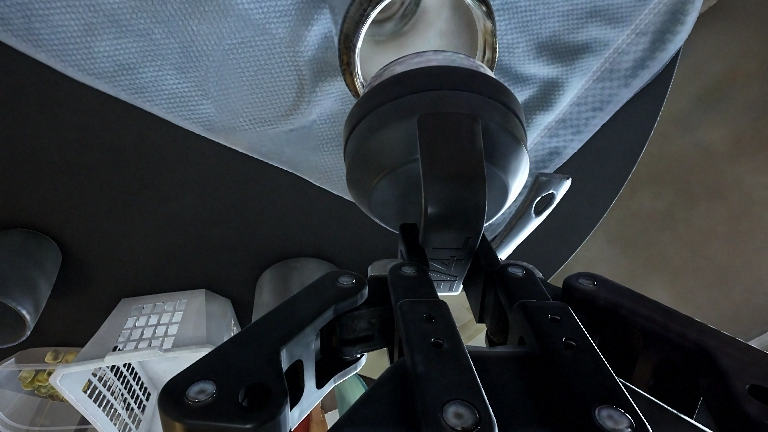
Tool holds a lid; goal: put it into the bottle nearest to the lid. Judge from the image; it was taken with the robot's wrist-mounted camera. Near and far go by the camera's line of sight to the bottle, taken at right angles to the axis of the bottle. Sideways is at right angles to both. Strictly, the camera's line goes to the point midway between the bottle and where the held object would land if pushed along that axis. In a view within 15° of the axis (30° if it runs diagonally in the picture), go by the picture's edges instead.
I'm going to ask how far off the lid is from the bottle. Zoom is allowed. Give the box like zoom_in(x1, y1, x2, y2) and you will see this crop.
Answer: zoom_in(280, 0, 640, 360)
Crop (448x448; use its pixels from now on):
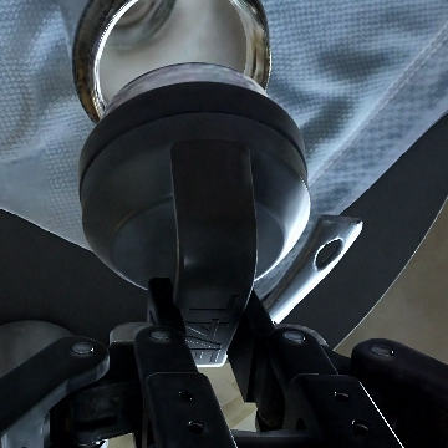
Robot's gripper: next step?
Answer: Tilt the lid's back end 16 degrees to the right and 9 degrees toward the viewer, pivoting on its leading end. Shift the lid 11 mm to the right and 10 mm toward the viewer. Then push it straight in.
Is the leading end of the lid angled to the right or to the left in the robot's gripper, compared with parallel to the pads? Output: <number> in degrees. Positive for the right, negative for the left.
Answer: 1
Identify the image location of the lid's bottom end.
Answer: (186, 141)
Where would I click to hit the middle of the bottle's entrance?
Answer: (182, 78)
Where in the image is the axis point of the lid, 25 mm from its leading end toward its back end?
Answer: (190, 189)
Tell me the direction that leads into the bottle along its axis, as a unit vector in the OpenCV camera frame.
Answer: [-0.15, -0.61, 0.78]
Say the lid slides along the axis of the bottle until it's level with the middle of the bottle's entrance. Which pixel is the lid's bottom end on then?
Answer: (171, 114)
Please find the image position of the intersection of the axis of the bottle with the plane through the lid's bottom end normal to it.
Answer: (199, 103)
